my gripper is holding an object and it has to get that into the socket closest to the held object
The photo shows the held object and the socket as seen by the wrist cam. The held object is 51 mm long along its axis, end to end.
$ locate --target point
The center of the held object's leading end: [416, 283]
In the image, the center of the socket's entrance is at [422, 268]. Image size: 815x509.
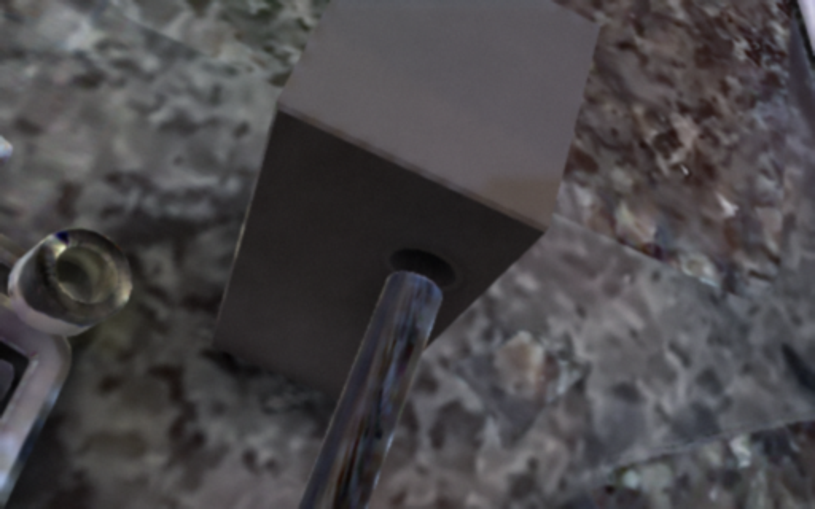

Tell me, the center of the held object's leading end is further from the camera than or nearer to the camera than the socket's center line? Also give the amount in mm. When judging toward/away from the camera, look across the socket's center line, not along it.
Further, 2.4 mm

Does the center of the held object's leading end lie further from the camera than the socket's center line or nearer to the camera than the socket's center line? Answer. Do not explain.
Further

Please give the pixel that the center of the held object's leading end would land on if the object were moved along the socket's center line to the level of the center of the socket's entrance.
[418, 277]

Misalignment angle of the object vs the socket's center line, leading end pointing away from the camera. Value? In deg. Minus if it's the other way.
-6

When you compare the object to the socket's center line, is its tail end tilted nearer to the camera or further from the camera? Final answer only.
Further

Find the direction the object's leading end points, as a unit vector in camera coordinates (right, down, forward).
[0.33, -0.85, 0.41]

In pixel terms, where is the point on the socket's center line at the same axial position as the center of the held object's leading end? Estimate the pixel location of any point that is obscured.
[420, 275]

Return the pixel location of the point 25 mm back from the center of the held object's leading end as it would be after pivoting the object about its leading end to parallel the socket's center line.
[349, 478]

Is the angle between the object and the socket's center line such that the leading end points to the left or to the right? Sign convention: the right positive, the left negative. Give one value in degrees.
1

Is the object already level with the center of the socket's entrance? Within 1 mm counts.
Yes

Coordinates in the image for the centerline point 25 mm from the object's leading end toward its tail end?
[342, 481]
